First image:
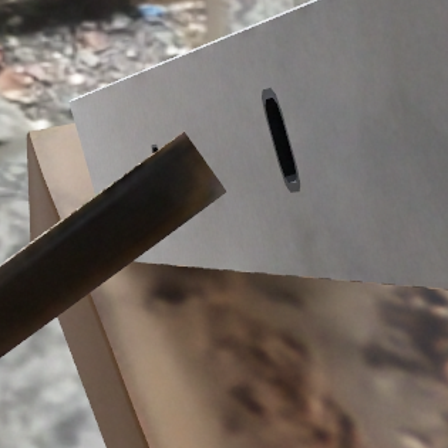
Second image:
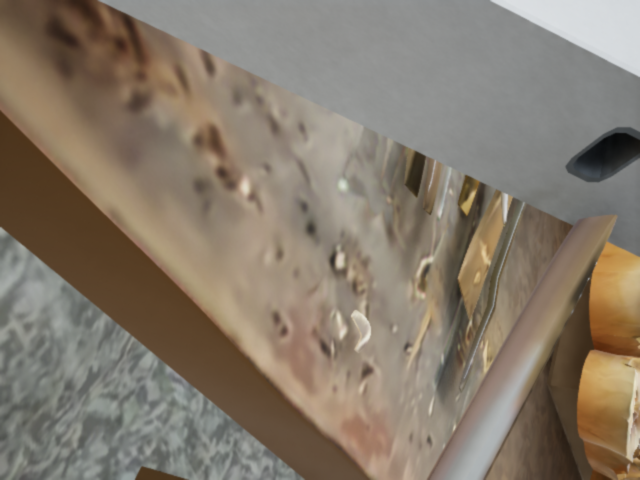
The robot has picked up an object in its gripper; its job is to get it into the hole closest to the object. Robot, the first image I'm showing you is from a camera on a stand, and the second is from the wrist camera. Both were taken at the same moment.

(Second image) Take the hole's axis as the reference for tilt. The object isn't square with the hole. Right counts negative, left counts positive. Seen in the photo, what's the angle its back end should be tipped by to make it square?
-17°
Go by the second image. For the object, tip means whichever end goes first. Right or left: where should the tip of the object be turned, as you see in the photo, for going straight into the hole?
left
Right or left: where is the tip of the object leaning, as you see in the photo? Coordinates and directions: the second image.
right
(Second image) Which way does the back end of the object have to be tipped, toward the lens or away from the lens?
Toward the lens
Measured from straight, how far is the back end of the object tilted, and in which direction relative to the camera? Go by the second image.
14°, away from the camera
